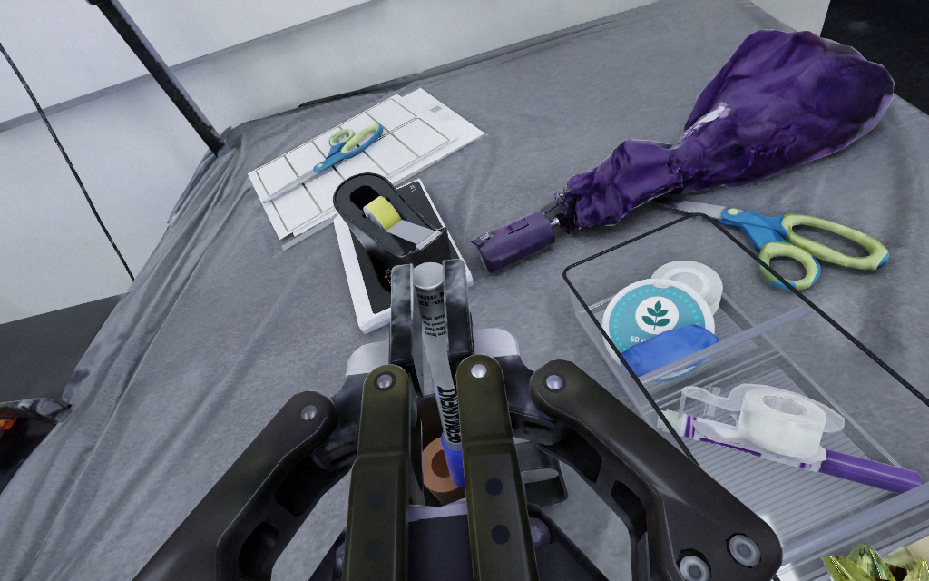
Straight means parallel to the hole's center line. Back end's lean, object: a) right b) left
a
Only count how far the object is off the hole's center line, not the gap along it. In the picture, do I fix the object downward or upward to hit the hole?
Fix it upward in the picture.
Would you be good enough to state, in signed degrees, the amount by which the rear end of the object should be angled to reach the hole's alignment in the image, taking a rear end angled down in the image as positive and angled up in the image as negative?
+1.7°
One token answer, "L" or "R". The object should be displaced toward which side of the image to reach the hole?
L
